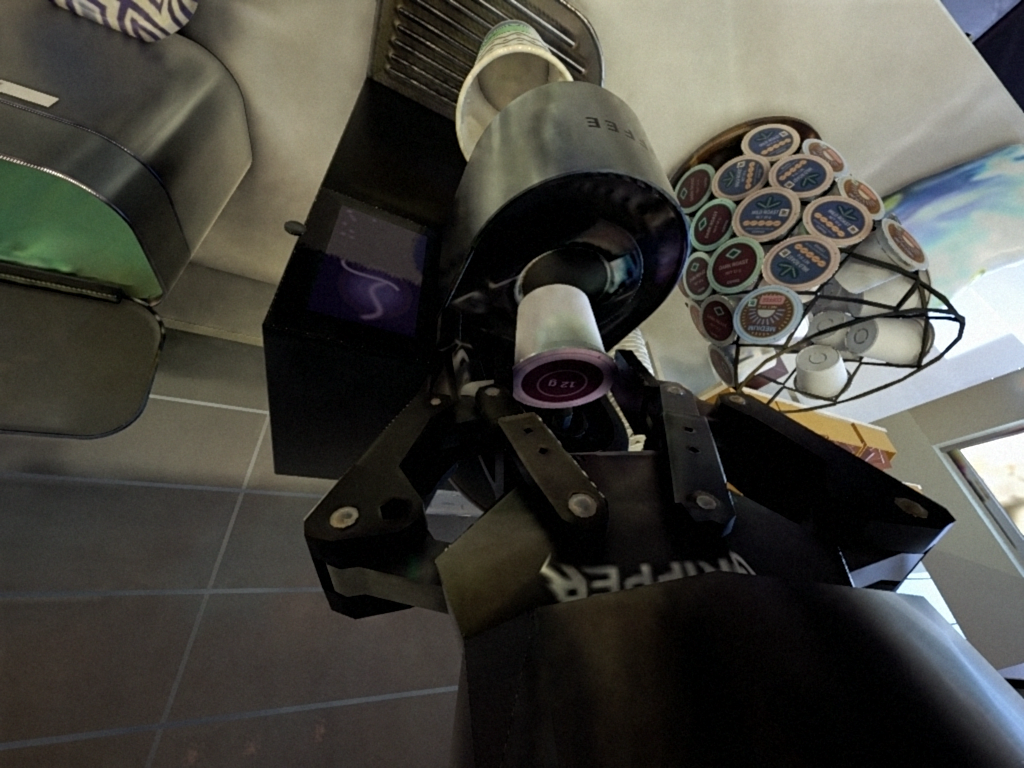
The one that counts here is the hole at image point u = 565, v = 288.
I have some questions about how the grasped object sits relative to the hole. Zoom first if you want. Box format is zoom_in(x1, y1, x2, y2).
zoom_in(400, 180, 680, 460)
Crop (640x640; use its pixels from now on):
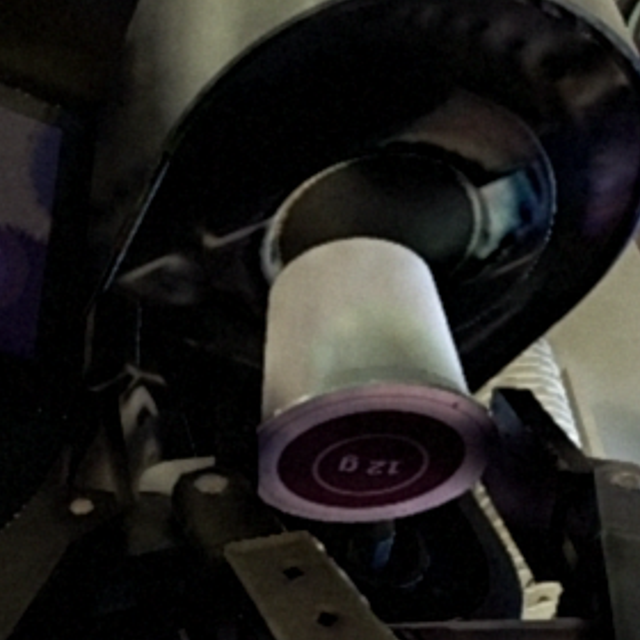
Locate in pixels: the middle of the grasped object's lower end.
(350, 297)
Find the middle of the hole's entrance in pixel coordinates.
(377, 248)
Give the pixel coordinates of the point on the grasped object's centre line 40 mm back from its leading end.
(368, 445)
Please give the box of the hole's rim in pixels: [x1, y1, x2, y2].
[266, 155, 490, 323]
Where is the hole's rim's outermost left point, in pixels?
(267, 269)
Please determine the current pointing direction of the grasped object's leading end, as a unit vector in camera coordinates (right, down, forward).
[-0.03, -0.85, 0.52]
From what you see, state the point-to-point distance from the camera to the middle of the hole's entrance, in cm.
21.5 cm
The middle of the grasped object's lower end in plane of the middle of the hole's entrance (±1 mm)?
No
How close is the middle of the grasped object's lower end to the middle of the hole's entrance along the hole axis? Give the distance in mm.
20.9 mm
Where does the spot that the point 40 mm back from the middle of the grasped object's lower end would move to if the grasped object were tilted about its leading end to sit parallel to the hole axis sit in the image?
(370, 444)
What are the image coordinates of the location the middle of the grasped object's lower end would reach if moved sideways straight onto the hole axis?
(388, 312)
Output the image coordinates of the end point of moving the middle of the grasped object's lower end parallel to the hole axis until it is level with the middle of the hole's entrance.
(341, 233)
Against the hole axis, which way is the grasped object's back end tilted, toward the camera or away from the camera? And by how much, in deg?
0°
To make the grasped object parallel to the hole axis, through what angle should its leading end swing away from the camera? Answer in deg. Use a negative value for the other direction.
0
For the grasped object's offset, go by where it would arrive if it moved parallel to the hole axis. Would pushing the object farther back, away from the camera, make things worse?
No
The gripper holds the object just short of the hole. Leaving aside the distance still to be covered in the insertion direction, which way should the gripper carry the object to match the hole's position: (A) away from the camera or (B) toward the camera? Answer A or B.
A
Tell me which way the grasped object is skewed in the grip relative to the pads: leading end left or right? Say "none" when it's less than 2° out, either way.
none
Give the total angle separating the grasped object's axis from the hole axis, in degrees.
1°
